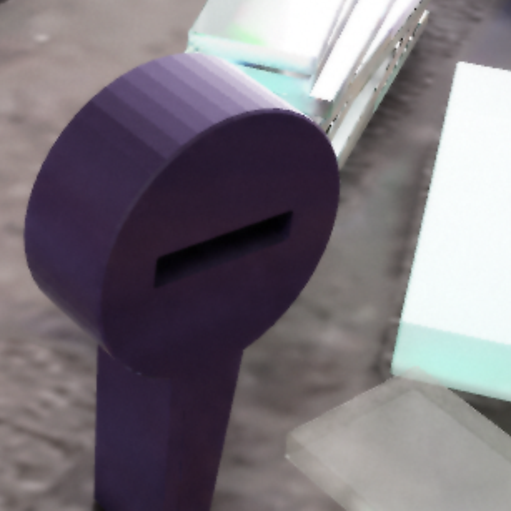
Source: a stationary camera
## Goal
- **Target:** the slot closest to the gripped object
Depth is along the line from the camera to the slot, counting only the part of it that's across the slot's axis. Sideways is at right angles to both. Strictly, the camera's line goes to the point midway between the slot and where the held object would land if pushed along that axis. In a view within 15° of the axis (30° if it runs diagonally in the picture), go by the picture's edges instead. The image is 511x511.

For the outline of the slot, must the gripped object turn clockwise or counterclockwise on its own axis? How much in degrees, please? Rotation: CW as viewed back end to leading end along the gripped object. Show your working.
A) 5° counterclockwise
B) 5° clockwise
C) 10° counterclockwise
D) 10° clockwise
Across its leading end, its midline runs from (283, 444) to (415, 374)
Matched to the slot, that would run from (284, 438) to (414, 380)
So it's rolled about 5° counterclockwise
Answer: B

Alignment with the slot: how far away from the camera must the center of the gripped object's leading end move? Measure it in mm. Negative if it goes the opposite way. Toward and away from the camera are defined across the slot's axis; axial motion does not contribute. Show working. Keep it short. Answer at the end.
Leading end at (351, 408), slot at (224, 248)
Gap along the axis ≈ 34.3 mm
Pushed straight in, it lands at (216, 296)
Its miss has a component of 23.7 px away from the camera
Scale that way ≈ 3.58 px/mm
Offset = 23.7 / 3.58 = 6.6 mm
Answer: -6.6

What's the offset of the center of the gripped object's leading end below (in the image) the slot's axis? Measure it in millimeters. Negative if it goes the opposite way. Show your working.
Leading end at (351, 408), slot at (224, 248)
Gap along the axis ≈ 34.3 mm
Pushed straight in, it lands at (216, 296)
Its miss has a component of 42.8 px down in the image
Scale that way ≈ 5.94 px/mm
Offset = 42.8 / 5.94 = 7.2 mm
Answer: +7.2
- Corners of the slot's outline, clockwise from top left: (156, 257), (293, 209), (288, 239), (153, 289)
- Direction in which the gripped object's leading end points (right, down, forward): [-0.59, -0.44, 0.67]
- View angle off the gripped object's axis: 58°
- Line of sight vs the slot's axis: 53°
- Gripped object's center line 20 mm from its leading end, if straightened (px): (439, 482)
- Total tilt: 1°
